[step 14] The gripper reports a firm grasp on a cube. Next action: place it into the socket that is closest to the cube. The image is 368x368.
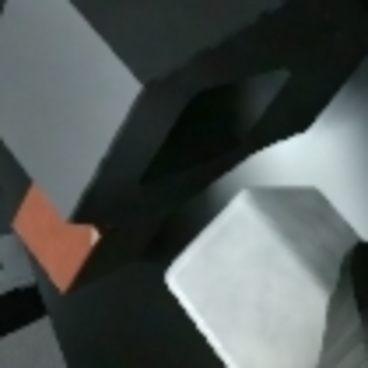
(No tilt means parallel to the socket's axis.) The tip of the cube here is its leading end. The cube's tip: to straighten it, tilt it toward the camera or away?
Toward, by 4°.
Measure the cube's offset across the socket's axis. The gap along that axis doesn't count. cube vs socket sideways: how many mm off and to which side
10.4 mm, left
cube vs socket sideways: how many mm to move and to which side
10.4 mm, right
